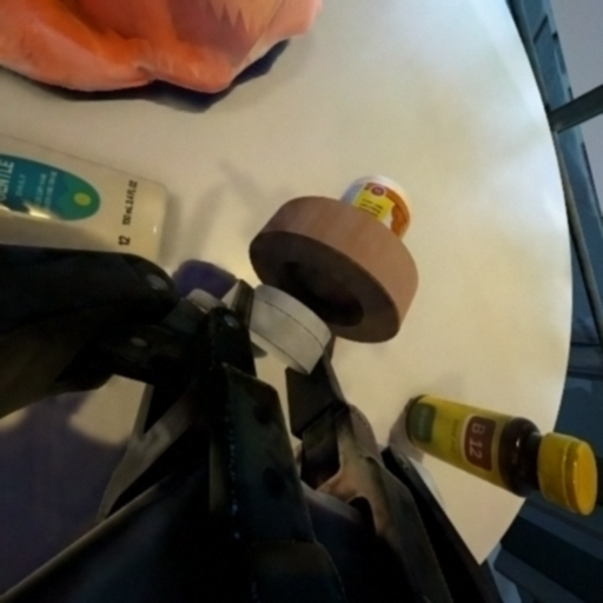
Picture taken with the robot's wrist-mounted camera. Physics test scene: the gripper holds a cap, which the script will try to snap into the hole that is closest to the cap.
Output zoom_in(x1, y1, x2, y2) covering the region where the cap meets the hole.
zoom_in(230, 170, 420, 360)
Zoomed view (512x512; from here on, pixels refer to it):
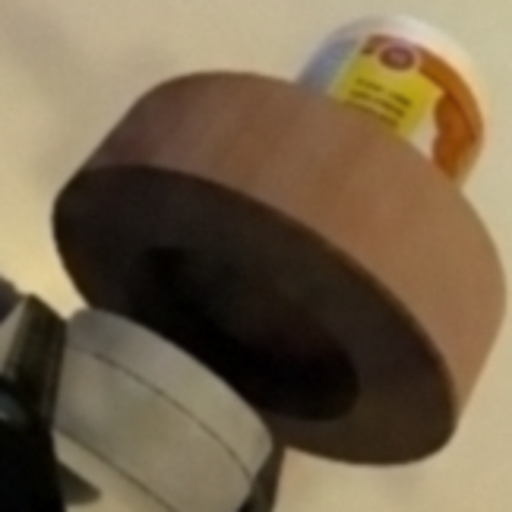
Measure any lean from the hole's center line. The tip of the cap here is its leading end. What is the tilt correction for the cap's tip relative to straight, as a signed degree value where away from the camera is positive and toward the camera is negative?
+4°
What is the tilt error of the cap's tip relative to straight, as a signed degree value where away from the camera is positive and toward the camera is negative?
-4°
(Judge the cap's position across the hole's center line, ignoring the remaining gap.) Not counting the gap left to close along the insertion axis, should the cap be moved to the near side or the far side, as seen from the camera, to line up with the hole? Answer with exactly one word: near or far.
near
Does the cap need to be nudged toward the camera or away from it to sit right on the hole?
Toward it
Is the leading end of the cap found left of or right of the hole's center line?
Left
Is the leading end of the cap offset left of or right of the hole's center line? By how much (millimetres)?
5.0 mm left
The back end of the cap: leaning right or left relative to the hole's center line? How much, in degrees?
2 degrees left
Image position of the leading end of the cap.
(168, 385)
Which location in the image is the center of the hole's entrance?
(234, 341)
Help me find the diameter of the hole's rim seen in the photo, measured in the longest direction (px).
270
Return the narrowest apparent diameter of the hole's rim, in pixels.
115
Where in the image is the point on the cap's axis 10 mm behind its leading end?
(133, 437)
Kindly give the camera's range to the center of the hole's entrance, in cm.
11.2 cm
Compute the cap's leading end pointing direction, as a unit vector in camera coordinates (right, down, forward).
[0.54, -0.78, 0.31]
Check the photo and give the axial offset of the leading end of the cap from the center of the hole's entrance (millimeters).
11.5
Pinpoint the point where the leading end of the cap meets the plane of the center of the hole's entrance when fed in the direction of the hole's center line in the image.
(205, 331)
